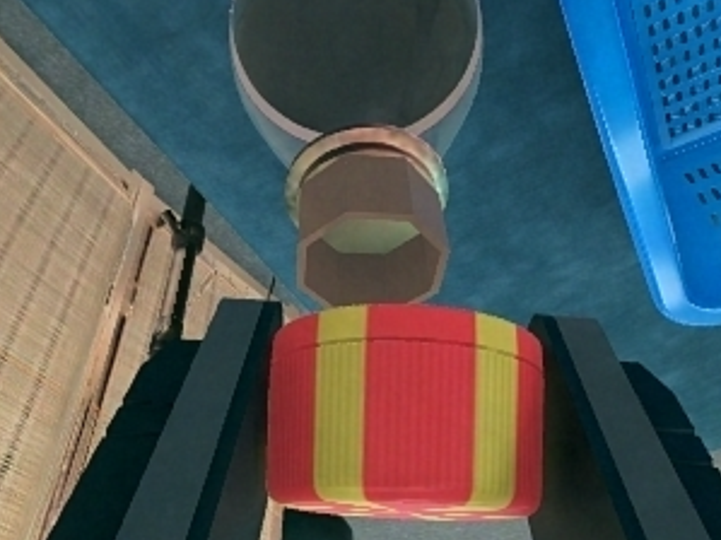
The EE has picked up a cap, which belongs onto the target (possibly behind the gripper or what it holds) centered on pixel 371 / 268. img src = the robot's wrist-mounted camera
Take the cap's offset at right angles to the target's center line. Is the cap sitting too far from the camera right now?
No

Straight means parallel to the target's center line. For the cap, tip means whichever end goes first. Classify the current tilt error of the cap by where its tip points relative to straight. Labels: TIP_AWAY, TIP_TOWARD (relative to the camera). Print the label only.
TIP_TOWARD

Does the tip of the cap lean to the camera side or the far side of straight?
It leans to the camera side, by 20°.

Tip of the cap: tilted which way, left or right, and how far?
7° to the right

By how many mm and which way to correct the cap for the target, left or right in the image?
3.8 mm left

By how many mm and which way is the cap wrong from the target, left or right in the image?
3.8 mm right
